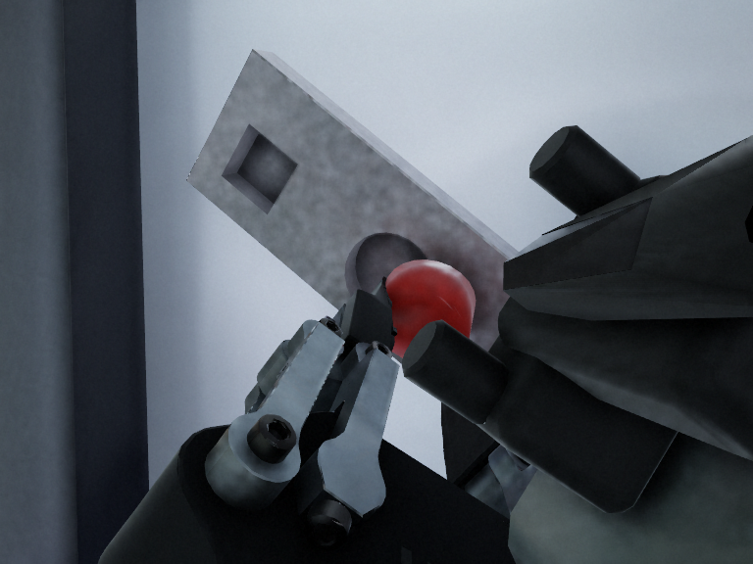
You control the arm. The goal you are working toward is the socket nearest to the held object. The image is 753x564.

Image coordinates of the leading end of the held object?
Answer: (429, 297)
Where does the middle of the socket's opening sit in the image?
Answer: (387, 278)
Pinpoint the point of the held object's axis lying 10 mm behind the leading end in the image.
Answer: (423, 316)
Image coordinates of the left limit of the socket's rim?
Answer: (344, 273)
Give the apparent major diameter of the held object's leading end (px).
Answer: 93
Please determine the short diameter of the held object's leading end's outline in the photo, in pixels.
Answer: 70
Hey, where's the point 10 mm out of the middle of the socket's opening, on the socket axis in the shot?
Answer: (378, 286)
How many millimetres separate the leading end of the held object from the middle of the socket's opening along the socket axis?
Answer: 5.8 mm
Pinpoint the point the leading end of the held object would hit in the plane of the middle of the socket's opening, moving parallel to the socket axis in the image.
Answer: (433, 292)
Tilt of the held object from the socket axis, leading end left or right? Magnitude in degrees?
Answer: 4° left
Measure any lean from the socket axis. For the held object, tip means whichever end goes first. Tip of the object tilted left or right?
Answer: Left
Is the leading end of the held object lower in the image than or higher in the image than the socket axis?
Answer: Lower
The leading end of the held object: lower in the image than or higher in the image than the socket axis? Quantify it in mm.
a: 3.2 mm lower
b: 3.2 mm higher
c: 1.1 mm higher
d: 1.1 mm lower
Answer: a
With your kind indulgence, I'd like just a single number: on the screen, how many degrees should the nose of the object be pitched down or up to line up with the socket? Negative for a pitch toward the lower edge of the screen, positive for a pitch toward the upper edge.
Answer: -20°
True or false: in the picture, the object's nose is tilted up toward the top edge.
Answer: True
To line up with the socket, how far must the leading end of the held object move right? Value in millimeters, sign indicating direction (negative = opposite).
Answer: -16.8
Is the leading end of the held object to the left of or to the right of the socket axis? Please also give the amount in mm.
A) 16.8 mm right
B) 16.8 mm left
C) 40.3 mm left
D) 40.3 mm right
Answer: A
